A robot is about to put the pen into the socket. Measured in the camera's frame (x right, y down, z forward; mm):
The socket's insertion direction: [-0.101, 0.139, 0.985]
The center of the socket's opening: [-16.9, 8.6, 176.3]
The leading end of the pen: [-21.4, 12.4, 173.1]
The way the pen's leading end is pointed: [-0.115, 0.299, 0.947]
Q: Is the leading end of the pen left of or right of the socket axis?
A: left
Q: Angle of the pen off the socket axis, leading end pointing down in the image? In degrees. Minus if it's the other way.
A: 9
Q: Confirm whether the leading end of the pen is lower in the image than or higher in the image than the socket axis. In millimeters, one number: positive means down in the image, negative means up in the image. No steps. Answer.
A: 4
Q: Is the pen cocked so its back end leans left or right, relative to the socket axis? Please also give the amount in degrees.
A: right, 1 degree
